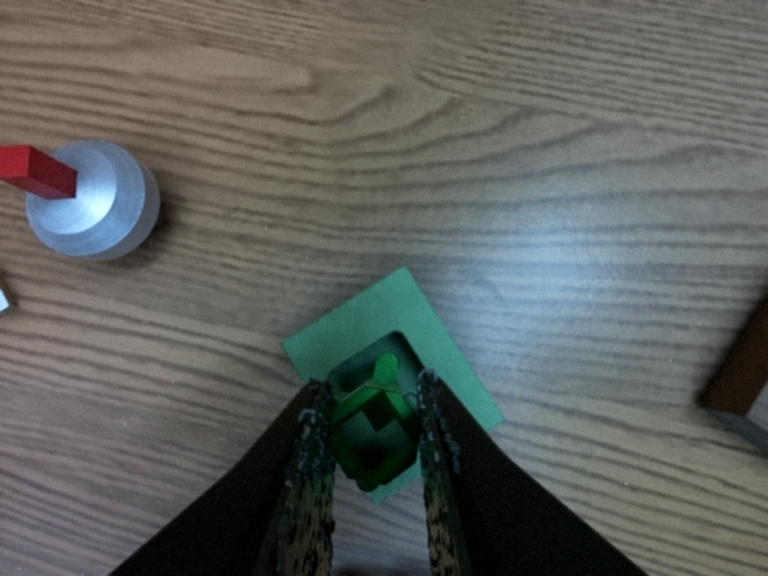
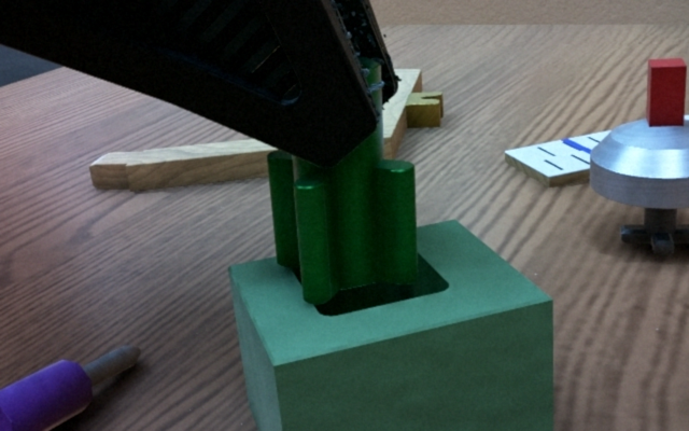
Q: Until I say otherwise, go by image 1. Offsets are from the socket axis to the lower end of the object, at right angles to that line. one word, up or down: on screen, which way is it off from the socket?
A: down
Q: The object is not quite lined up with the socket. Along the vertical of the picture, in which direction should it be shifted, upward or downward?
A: Upward
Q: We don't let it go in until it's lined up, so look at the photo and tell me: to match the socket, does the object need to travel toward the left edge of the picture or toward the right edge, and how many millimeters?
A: Toward the right edge, 1 mm
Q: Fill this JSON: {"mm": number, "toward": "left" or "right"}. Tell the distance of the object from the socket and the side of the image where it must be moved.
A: {"mm": 1, "toward": "right"}
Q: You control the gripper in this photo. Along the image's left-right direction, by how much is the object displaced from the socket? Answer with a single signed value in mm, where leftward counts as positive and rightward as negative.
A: +1 mm
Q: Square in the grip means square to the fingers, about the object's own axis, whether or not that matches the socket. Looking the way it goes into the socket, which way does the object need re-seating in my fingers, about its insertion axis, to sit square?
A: Clockwise
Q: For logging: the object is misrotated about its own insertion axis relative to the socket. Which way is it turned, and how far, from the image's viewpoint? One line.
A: counterclockwise 3 degrees
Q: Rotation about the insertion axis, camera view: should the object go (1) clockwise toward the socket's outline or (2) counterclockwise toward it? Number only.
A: 1
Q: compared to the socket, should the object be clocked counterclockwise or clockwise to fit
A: clockwise
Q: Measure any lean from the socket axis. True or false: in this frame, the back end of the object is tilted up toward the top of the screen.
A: True
